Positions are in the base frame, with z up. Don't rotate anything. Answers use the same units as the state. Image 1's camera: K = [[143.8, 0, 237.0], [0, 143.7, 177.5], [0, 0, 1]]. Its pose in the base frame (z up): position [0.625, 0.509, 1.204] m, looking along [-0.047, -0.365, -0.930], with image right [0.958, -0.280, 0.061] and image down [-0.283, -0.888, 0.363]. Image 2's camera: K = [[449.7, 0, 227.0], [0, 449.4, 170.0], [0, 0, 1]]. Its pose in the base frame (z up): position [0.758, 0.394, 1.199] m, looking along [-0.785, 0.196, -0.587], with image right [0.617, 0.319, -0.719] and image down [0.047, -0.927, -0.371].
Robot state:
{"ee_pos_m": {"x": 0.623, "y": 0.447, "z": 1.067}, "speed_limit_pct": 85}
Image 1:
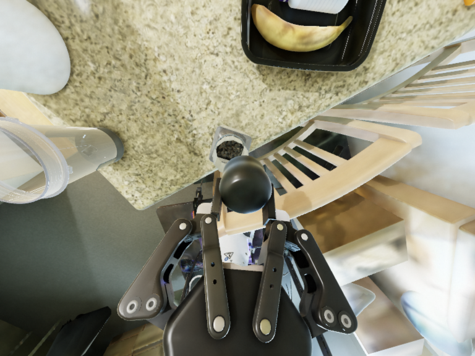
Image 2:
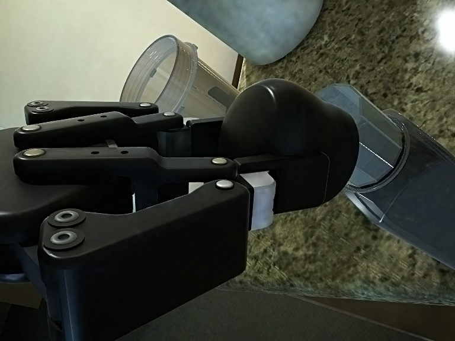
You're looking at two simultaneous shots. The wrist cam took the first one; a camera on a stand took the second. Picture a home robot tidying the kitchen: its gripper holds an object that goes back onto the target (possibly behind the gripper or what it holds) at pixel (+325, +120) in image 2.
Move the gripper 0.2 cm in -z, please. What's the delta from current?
{"x": 0.000, "y": 0.000, "z": -0.002}
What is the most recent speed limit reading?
85%
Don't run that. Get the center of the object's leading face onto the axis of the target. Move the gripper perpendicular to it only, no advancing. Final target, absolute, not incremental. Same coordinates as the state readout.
{"x": 0.615, "y": 0.468, "z": 1.067}
